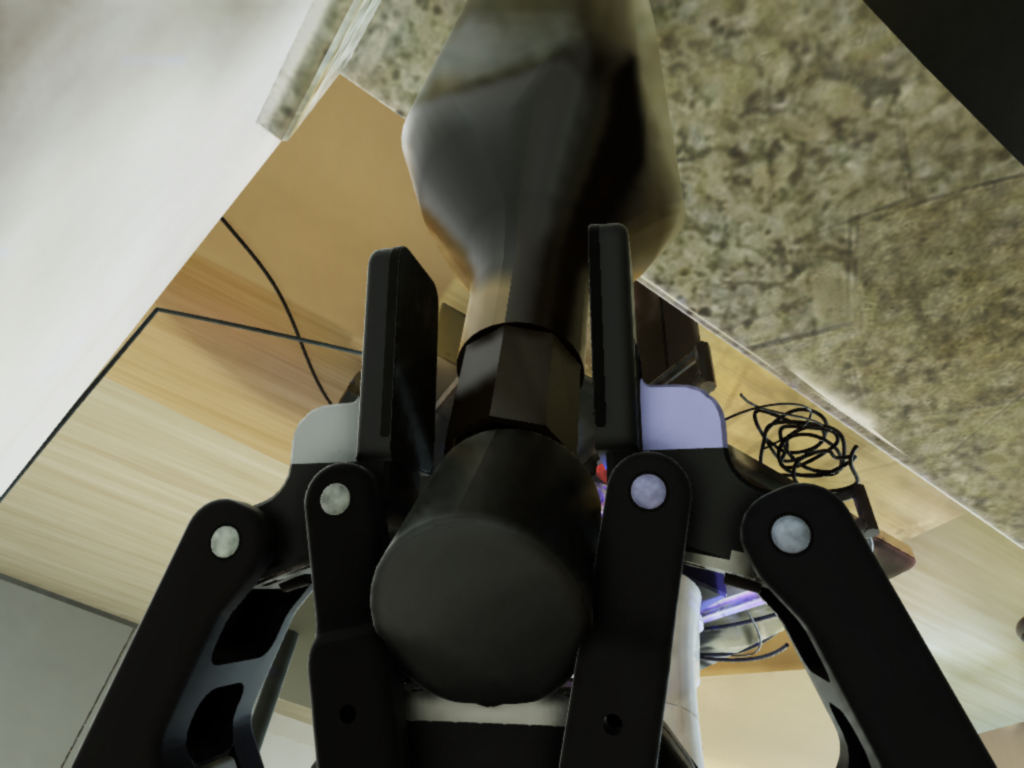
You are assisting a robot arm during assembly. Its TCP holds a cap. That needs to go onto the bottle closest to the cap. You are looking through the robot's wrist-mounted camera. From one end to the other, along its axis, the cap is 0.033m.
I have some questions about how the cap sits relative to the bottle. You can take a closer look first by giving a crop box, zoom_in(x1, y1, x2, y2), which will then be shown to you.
zoom_in(390, 358, 800, 768)
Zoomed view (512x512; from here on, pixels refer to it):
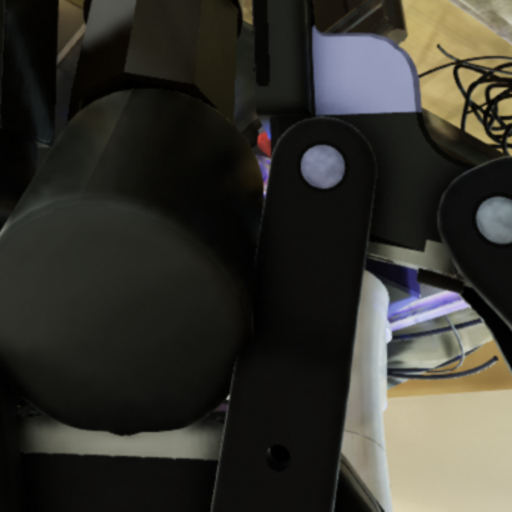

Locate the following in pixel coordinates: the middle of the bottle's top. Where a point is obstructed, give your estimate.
(146, 132)

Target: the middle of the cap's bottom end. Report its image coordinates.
(155, 184)

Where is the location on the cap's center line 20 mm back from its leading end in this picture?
(129, 263)

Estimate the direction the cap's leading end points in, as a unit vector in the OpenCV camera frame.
[0.16, -0.32, 0.93]

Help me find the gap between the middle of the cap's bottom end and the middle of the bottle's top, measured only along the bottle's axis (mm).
7.6

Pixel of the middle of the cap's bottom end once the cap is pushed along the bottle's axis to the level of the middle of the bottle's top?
(160, 143)

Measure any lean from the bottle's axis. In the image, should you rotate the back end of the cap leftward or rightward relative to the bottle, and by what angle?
Rightward, 6°

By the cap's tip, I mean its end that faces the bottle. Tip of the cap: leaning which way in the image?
Right

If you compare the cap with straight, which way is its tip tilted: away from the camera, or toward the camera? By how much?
Away from the camera, 23 degrees

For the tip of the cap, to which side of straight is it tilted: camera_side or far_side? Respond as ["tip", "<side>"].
["tip", "far_side"]
